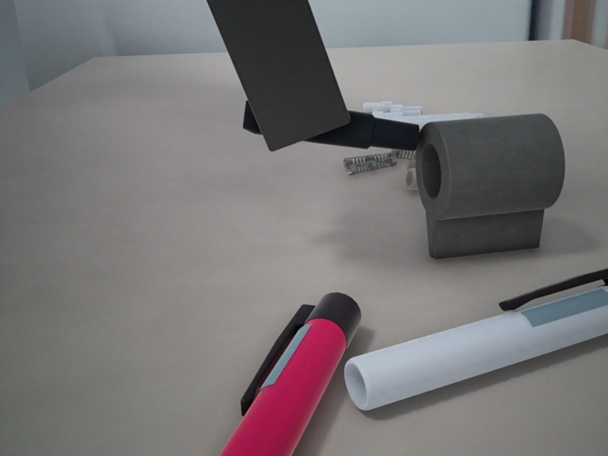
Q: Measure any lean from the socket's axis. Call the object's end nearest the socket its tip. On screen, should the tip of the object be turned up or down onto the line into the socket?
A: up

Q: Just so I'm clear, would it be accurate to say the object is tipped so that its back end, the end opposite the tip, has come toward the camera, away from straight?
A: No

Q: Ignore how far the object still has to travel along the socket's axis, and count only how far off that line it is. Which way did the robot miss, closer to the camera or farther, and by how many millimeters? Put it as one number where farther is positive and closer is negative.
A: +5.1 mm

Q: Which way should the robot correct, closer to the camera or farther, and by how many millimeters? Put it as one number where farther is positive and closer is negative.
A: -5.1 mm

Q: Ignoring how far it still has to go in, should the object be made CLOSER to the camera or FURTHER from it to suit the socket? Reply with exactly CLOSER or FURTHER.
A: CLOSER

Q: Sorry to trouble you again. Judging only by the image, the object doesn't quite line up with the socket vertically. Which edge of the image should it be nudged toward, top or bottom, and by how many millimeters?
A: Bottom, 10.1 mm
